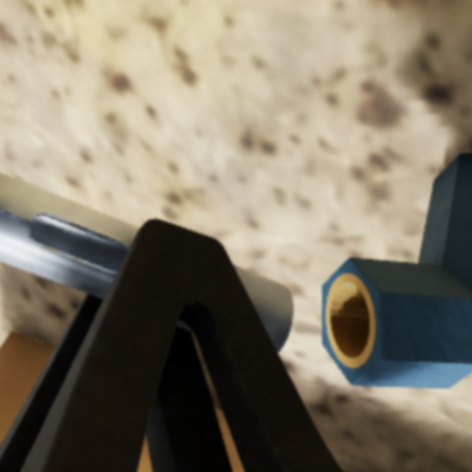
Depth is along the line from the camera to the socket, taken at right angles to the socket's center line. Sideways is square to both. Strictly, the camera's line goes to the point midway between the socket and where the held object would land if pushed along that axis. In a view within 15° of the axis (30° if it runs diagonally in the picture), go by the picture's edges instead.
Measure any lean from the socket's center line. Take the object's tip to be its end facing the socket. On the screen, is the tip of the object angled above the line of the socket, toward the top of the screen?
No
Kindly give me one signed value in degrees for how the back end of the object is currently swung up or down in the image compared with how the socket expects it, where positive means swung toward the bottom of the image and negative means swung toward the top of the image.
-14°
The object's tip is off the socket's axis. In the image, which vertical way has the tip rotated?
Down
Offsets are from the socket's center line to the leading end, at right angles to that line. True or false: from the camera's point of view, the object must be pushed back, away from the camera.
True
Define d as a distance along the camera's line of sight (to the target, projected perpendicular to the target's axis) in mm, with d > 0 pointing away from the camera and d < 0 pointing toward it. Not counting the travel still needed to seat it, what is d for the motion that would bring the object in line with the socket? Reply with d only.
6.4
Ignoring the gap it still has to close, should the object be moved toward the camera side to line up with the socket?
No
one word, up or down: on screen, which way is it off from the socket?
down
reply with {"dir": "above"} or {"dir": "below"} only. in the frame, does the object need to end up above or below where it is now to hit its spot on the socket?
{"dir": "above"}
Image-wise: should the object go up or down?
Up
